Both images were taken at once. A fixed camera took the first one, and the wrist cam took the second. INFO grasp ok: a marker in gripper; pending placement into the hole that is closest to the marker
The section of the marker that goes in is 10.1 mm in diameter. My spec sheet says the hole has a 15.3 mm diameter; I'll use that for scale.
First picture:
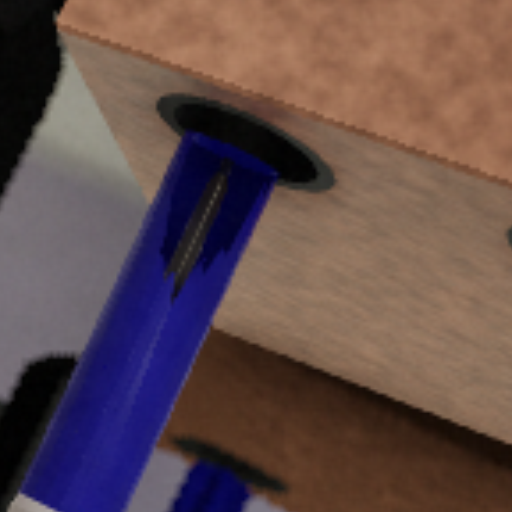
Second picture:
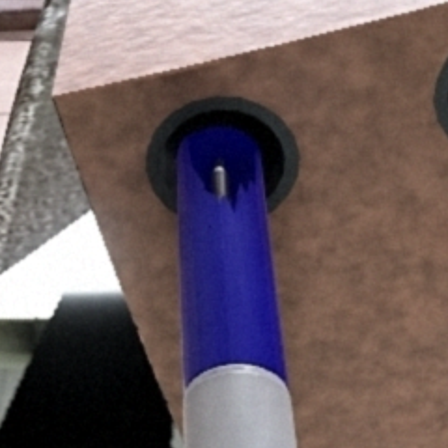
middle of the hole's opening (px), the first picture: x=245, y=143
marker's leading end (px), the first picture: x=231, y=153
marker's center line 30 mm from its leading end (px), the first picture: x=102, y=436
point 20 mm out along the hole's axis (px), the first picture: x=160, y=324
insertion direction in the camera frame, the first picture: [0.44, -0.86, 0.27]
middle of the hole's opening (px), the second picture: x=222, y=163
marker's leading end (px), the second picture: x=218, y=156
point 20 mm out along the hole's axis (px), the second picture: x=231, y=253
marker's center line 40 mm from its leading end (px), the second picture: x=237, y=408
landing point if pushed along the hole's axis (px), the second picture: x=217, y=148
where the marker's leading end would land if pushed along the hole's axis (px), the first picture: x=240, y=134
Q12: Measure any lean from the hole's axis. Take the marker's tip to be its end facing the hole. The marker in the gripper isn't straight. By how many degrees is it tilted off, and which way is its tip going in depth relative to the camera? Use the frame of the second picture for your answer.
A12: 8°, tip toward the camera
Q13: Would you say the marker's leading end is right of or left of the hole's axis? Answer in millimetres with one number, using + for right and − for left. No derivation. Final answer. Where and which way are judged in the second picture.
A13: 0
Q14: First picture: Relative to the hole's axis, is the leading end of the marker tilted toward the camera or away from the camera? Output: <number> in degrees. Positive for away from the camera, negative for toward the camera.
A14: -8
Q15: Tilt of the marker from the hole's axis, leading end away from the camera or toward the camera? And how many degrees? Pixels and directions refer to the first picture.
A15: toward, 8°
